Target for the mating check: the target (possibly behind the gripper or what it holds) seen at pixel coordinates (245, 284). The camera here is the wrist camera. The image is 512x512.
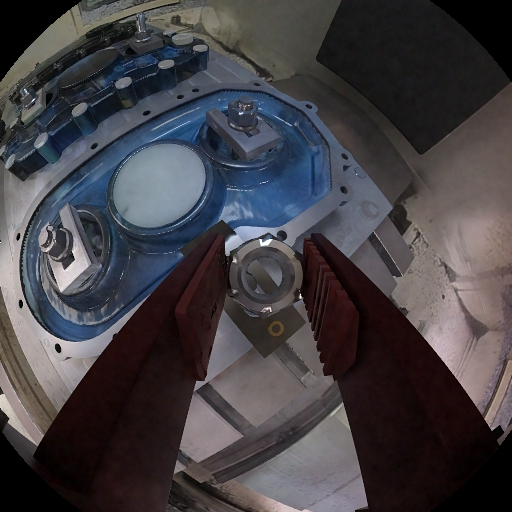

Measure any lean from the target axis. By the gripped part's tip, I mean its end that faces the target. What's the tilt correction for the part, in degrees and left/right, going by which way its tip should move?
9.8° left
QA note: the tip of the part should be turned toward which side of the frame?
Left
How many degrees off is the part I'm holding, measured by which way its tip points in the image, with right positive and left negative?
9.8°
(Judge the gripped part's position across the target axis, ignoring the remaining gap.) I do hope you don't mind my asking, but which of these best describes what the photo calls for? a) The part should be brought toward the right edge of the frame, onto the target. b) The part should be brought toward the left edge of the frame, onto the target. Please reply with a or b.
b
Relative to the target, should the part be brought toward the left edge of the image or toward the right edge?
It should be brought toward the left edge.
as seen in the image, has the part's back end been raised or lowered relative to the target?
it's been lowered.
